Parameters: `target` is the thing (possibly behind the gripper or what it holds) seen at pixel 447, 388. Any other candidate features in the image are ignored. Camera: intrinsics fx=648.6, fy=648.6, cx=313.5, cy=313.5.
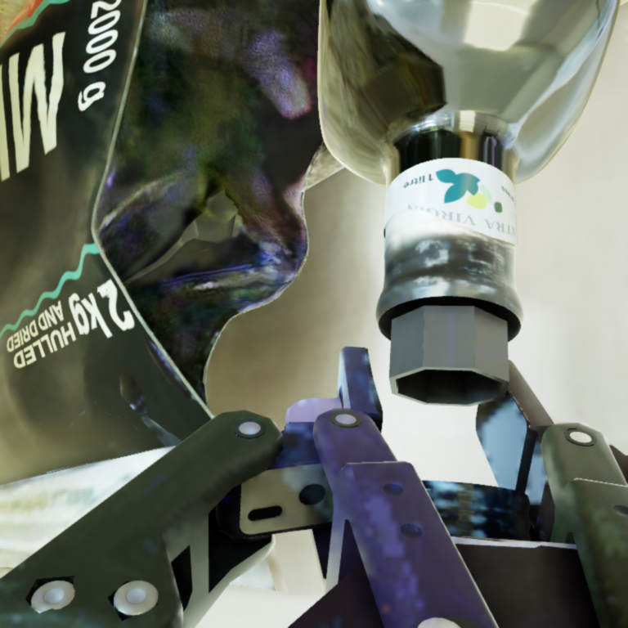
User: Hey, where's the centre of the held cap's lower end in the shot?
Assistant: (447, 492)
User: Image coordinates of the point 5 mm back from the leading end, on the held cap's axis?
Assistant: (446, 517)
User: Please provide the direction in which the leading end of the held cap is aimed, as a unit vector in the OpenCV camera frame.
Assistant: [0.09, -0.93, 0.36]
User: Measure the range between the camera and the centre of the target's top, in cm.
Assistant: 14.7 cm
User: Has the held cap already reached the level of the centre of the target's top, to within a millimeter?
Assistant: no
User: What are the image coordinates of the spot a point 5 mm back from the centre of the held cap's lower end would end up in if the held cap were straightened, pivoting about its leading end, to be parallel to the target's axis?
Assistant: (447, 517)
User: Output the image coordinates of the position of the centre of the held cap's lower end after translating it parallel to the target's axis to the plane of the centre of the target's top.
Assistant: (448, 389)
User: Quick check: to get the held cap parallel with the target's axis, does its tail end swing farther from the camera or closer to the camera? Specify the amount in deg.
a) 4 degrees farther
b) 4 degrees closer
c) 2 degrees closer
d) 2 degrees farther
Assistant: b
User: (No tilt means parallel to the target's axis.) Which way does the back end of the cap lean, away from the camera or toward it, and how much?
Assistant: Away from the camera, 4 degrees.
